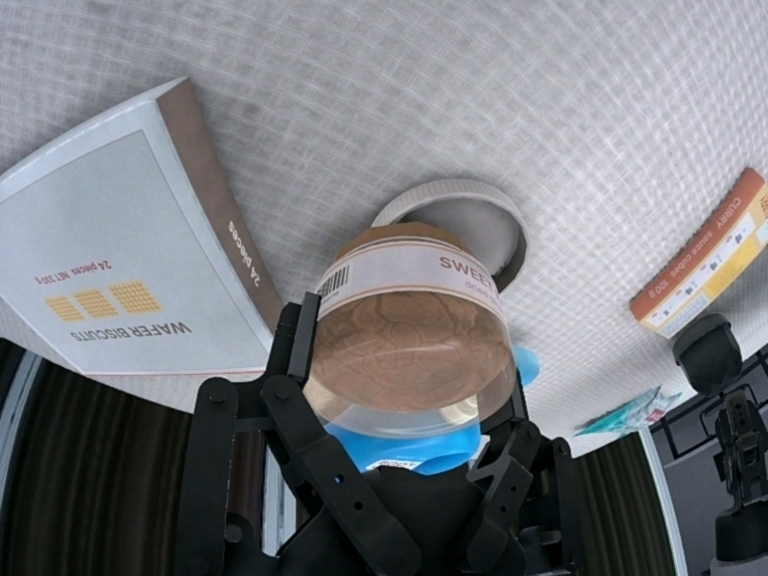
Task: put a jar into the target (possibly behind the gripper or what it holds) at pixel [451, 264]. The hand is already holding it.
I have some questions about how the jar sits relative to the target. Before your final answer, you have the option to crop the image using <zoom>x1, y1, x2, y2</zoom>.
<zoom>160, 90, 630, 560</zoom>
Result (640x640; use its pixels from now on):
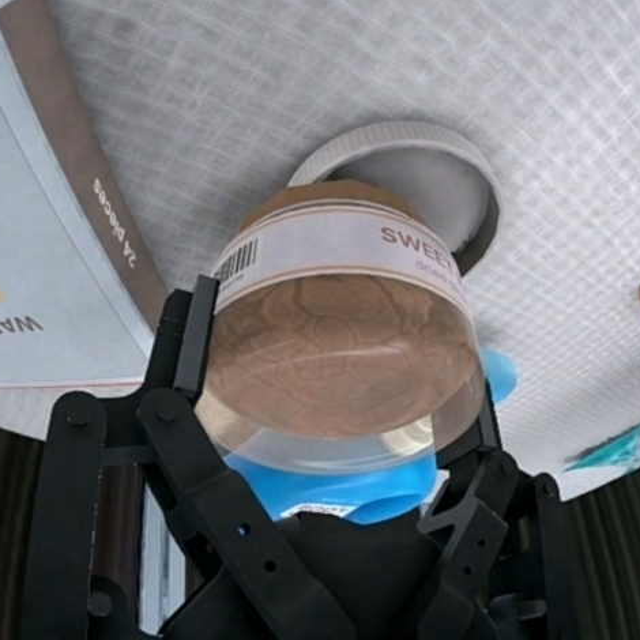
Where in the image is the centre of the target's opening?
(397, 237)
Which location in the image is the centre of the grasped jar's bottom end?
(333, 268)
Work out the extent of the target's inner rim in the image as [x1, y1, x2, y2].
[290, 147, 499, 304]
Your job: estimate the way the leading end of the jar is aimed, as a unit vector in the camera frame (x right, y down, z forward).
[0.01, -0.69, 0.72]
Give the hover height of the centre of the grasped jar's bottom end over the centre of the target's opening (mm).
5.6
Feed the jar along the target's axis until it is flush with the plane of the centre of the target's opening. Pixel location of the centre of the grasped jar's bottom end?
(331, 257)
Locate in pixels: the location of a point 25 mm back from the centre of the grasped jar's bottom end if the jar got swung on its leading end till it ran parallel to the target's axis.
(340, 325)
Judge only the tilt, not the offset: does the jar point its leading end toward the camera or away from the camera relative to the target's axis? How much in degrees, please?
4° away
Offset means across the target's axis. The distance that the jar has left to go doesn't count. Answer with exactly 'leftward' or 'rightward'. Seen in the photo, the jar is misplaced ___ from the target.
leftward
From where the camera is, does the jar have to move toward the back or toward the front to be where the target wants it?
front
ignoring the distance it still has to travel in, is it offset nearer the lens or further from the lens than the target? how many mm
further from the lens, 3.2 mm
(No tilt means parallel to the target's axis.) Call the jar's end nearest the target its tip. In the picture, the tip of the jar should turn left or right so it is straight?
left
